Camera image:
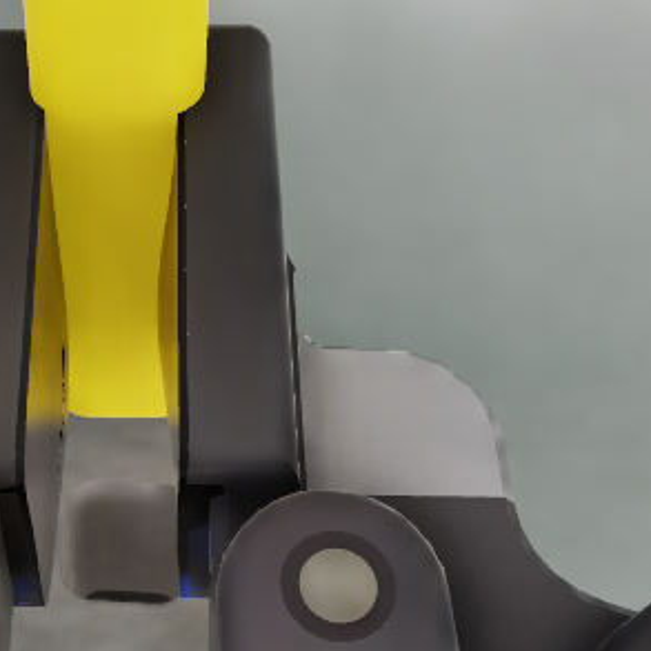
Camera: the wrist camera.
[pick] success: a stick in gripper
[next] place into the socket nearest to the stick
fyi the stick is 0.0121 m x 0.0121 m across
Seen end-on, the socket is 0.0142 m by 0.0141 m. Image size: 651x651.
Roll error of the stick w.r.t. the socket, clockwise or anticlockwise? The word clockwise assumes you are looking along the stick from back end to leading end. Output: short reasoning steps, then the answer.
Across its leading end, its midline runs from (62, 375) to (184, 377)
Matched to the socket, that would run from (62, 373) to (184, 379)
So it's rolled about 3° anticlockwise
Answer: anticlockwise
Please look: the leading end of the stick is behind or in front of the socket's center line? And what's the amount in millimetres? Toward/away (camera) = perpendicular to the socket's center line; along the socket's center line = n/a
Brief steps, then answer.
Leading end at (123, 376), socket at (126, 540)
Gap along the axis ≈ 30.0 mm
Pushed straight in, it lands at (125, 519)
Its miss has a component of 21.1 px away from the viewer
Scale that way ≈ 8.39 px/mm
Offset = 21.1 / 8.39 = 2.5 mm
Answer: behind, 2.5 mm
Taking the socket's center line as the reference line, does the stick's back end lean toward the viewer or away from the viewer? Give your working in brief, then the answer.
Leading end at (123, 376)
30 mm back along its center line: (119, 133)
If it were straight, that would be at (119, 160)
The difference has a component of 28.4 px away from the viewer
At about 10.0 px/mm, that's 28.4 / 10.0 = 2.8 mm
Its back end leans asin(2.8 / 30) = 5° that way, so its leading end points toward the viewer
Answer: away
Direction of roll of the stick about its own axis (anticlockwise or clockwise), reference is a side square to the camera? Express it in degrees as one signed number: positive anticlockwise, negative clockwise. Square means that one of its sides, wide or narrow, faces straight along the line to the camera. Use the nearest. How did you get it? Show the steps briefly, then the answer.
Across its leading end, its midline runs from (62, 375) to (184, 377)
Square to the camera, that would run from (61, 377) to (184, 375)
So it's rolled about 2° clockwise
Answer: -2
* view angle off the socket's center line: 25°
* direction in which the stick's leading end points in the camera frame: [0.00, 0.68, 0.73]
